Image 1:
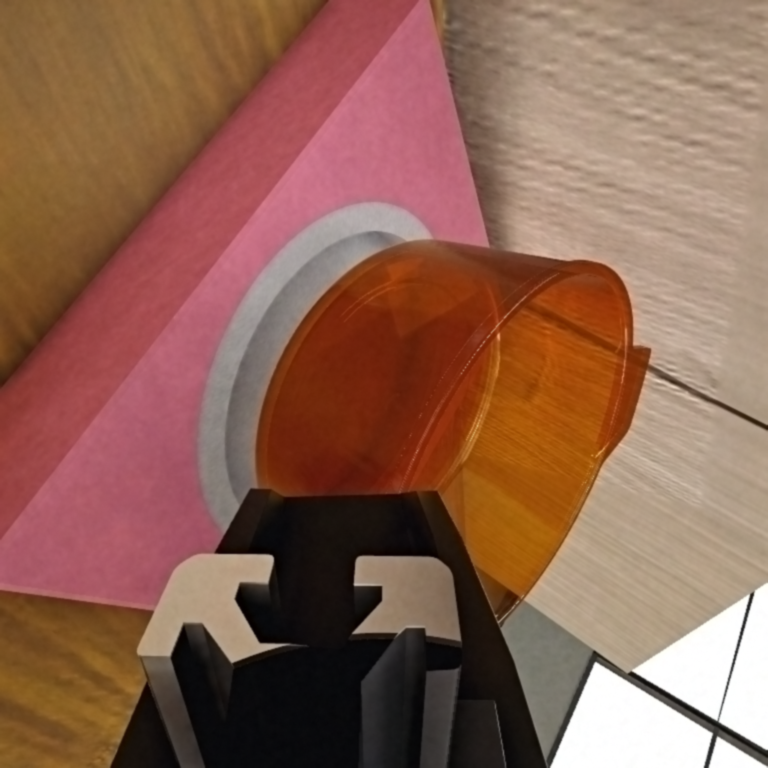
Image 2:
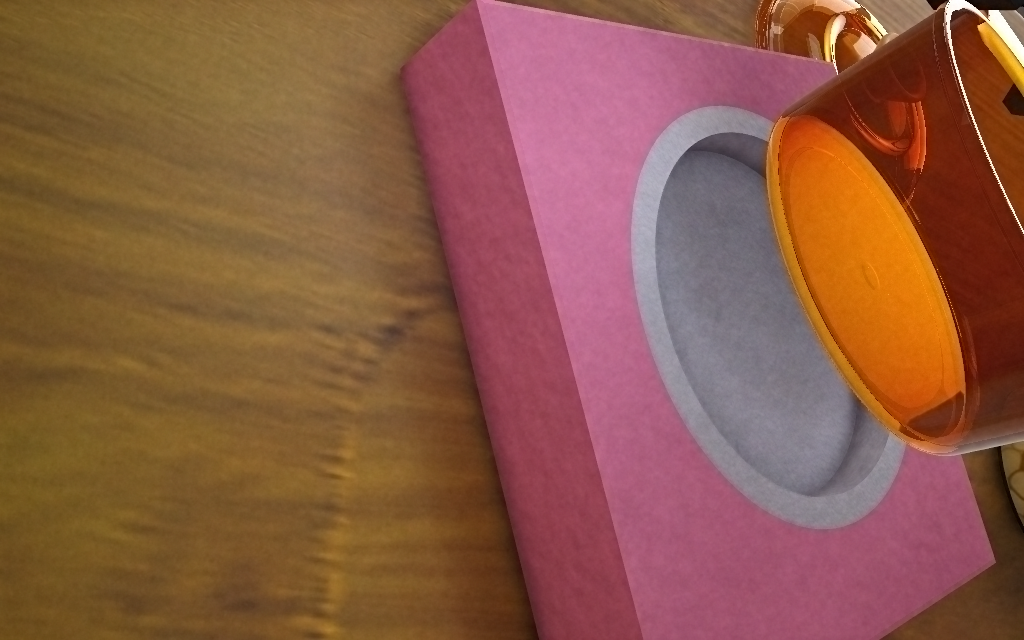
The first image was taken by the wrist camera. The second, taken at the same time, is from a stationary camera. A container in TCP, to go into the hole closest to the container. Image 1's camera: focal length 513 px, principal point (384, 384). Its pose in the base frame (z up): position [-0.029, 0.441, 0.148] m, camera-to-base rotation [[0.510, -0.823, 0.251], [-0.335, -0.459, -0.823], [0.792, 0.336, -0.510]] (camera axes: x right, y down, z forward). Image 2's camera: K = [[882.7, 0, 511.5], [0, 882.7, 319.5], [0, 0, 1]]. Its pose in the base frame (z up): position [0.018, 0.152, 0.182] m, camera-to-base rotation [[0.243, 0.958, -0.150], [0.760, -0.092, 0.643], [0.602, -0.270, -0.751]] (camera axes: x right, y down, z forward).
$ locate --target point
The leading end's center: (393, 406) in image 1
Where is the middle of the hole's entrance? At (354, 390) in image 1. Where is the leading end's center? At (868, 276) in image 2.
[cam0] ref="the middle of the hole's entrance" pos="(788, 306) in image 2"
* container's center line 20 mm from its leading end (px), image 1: (457, 439)
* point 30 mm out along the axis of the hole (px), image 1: (447, 432)
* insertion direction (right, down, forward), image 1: [-0.79, -0.34, 0.51]
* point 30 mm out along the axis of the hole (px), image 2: (914, 264)
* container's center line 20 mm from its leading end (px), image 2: (961, 238)
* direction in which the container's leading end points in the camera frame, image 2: [-0.67, 0.36, 0.65]
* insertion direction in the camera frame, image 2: [-0.60, 0.27, 0.75]
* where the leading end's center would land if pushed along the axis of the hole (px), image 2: (802, 299)
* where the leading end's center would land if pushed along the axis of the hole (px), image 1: (341, 383)
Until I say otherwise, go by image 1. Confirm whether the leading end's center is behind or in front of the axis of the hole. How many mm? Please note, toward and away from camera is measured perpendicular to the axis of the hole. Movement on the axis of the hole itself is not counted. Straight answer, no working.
in front, 7 mm
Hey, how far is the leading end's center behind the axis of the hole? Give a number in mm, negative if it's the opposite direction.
-7
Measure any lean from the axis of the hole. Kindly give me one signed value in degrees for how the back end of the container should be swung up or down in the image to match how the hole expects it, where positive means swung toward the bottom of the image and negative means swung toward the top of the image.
-2.7°
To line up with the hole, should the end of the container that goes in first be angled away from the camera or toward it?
toward
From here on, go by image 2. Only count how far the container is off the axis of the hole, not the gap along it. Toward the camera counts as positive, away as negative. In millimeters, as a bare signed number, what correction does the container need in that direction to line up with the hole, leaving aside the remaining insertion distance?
7
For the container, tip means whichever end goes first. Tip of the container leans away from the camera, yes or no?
No
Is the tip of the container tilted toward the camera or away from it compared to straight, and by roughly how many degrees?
Toward the camera, 7.6°
